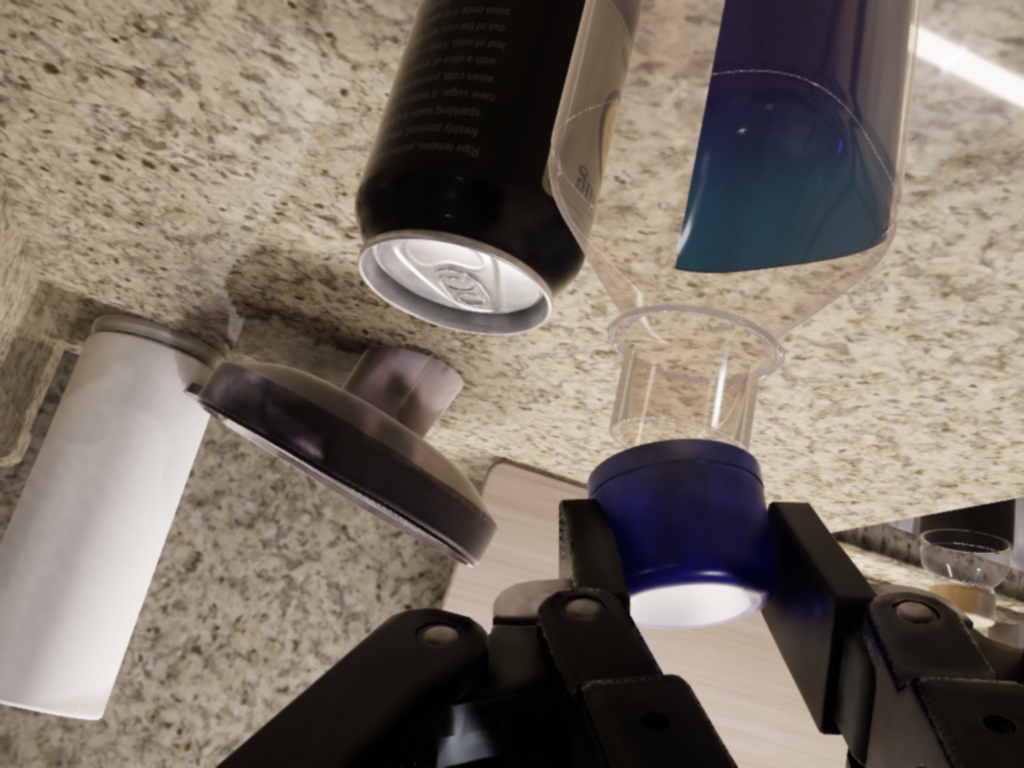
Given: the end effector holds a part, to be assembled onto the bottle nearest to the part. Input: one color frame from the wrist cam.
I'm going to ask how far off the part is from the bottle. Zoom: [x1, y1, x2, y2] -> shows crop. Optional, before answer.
[480, 350, 760, 630]
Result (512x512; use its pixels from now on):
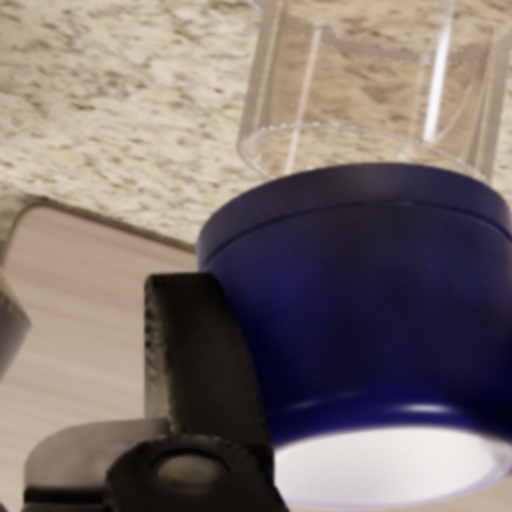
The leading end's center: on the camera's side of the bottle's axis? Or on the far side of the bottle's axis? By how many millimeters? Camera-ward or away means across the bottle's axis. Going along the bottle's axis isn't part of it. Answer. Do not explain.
0 mm
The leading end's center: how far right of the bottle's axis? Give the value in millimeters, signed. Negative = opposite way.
0
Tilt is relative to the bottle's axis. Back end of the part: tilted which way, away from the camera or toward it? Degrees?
Toward the camera, 10°
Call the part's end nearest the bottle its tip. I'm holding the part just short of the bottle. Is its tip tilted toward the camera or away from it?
Away from the camera.
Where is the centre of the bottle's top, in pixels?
(361,169)
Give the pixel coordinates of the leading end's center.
(352,235)
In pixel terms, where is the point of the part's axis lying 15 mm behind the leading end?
(370,380)
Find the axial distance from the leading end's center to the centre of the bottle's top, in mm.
7
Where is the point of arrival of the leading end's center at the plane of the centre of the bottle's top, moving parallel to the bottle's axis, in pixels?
(364,169)
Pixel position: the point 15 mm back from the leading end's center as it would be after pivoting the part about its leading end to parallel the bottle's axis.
(326,385)
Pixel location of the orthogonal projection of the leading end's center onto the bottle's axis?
(349,235)
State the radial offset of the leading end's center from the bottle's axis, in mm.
0
